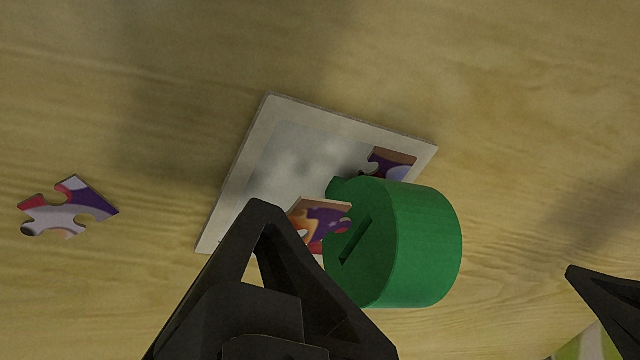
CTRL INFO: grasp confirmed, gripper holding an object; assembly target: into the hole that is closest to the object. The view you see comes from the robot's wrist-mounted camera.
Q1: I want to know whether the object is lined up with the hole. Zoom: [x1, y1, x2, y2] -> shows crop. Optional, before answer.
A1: [230, 170, 410, 350]
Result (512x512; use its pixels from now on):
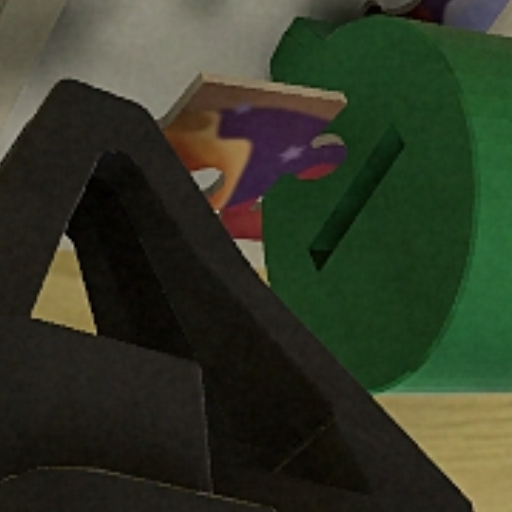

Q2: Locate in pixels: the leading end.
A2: x=338, y=159

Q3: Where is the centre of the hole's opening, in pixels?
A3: x=354, y=199

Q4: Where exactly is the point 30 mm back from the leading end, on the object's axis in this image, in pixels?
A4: x=201, y=145

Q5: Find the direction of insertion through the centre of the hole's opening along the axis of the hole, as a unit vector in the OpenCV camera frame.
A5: [0.86, 0.14, 0.48]

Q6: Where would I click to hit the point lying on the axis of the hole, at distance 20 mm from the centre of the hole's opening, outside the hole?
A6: x=256, y=191

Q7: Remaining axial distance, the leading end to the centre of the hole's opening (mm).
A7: 6.6 mm

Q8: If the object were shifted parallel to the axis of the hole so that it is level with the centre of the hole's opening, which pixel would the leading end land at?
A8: x=370, y=162

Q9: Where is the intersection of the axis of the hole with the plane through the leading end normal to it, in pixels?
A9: x=322, y=197

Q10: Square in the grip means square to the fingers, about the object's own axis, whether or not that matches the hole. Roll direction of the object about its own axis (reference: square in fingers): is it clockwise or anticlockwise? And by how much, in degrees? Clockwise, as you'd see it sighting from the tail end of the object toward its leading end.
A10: 0°

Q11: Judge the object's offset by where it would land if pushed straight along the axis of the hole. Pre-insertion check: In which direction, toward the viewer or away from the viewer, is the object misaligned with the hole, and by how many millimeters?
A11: Toward the viewer, 4.0 mm

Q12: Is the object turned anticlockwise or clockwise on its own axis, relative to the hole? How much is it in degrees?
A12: Clockwise, 5°

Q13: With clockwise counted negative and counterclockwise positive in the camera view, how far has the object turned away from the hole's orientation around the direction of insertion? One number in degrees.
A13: -5°

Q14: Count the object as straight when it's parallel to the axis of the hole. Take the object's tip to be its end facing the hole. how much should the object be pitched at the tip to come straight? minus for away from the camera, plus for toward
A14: +11°

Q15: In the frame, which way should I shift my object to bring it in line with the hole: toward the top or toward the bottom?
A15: bottom

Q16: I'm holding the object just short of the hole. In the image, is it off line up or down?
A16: up
